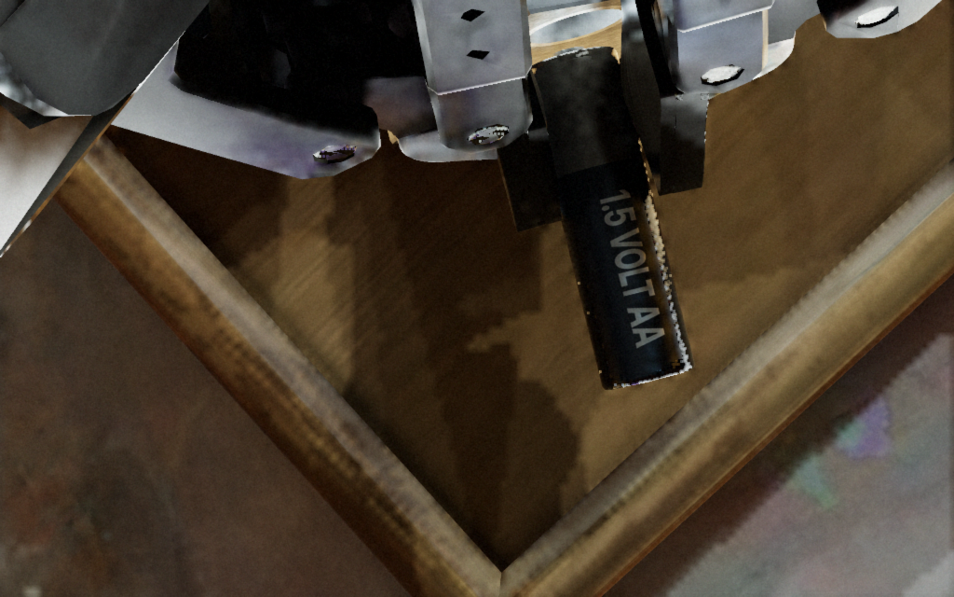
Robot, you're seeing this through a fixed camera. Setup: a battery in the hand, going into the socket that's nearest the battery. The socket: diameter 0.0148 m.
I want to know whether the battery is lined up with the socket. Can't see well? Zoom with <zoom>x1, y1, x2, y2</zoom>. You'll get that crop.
<zoom>250, 0, 750, 500</zoom>
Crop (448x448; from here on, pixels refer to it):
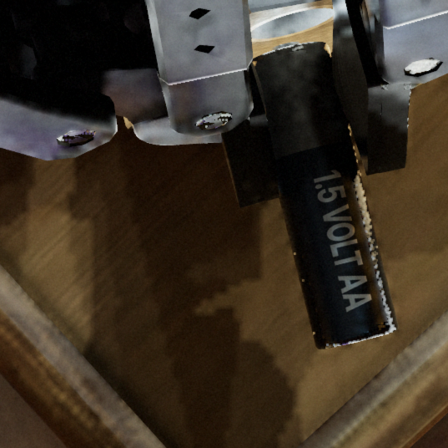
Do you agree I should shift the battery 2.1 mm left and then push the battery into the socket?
Not yet. That move goes the wrong way. Tilt the battery's back end 2.5° to the near side, pivoting on its leading end. Move the battery 2.1 mm right. Then guide it straight in.
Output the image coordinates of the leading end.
(284, 45)
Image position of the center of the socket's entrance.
(292, 23)
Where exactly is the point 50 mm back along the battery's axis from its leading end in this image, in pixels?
(357, 338)
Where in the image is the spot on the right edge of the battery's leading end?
(324, 35)
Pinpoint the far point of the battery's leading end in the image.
(286, 52)
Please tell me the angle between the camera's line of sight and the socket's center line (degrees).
77.5°
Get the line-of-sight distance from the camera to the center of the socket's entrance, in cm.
27.4 cm
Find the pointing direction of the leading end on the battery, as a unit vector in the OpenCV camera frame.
[-0.24, -0.97, 0.04]
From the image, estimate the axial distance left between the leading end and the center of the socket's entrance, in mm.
3.1 mm
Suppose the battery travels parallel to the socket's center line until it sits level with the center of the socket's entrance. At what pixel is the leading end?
(279, 27)
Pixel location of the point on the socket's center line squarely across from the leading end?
(297, 41)
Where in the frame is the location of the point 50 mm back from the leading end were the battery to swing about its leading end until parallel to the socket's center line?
(363, 336)
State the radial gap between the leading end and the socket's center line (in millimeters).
2.2 mm
